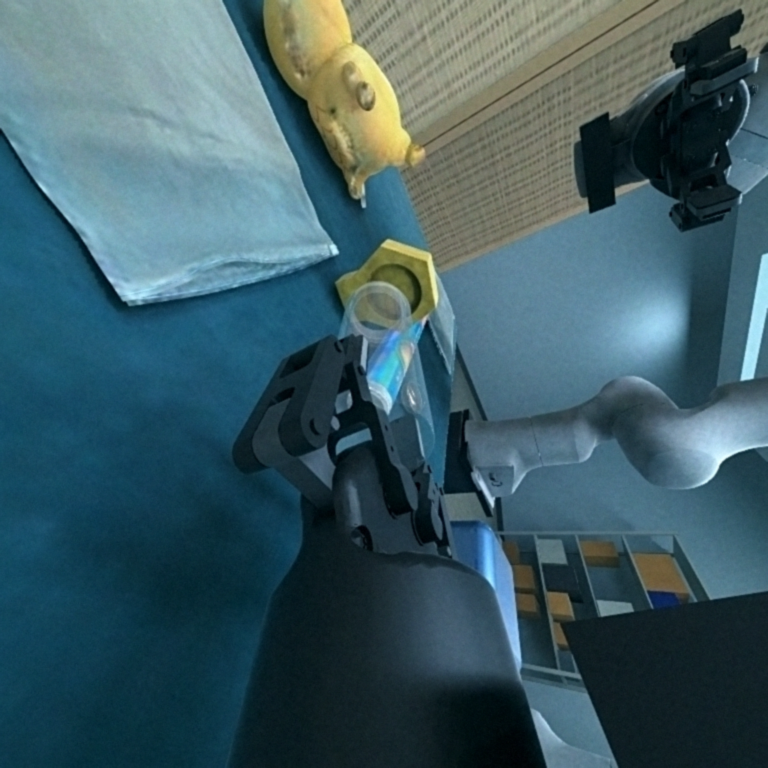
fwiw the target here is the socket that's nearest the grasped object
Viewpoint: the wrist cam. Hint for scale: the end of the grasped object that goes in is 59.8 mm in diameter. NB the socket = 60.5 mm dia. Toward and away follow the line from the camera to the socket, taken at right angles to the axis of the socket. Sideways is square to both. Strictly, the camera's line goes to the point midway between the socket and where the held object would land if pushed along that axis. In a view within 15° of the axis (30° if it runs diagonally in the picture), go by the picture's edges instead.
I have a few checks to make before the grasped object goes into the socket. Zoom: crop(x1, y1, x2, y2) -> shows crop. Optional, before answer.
crop(230, 180, 490, 440)
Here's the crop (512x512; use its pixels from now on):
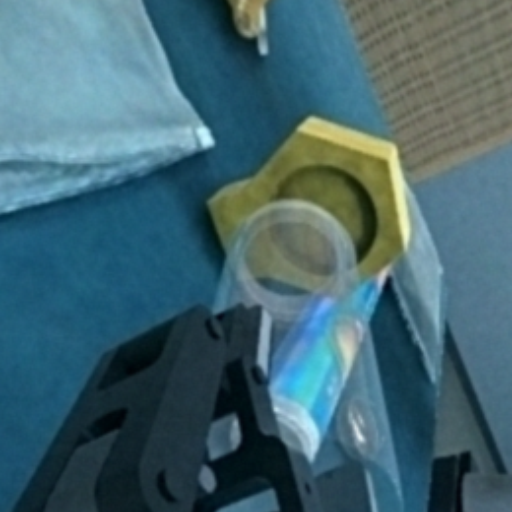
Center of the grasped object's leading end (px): [291, 251]
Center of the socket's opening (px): [321, 223]
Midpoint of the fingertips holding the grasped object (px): [294, 405]
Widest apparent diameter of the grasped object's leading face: 106 px
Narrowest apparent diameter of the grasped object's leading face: 101 px
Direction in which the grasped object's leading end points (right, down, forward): [-0.01, -0.61, 0.79]
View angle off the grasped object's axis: 22 degrees
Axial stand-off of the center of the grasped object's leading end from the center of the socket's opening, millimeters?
Can't tell exactly at this size: about 2 to 35 mm. A closer look would help.
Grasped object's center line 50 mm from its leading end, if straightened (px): [265, 292]
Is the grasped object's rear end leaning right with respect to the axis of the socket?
Yes
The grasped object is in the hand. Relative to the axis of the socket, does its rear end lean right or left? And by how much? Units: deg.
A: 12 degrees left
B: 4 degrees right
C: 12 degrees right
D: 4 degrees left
C
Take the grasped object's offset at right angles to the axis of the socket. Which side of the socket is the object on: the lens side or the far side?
the far side
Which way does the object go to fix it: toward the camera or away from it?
Toward the camera, 19.9 mm.
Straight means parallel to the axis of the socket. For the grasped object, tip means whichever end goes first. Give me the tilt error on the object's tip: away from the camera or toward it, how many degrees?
Away from the camera, 8°
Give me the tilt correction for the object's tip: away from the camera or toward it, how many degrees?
Toward the camera, 8°
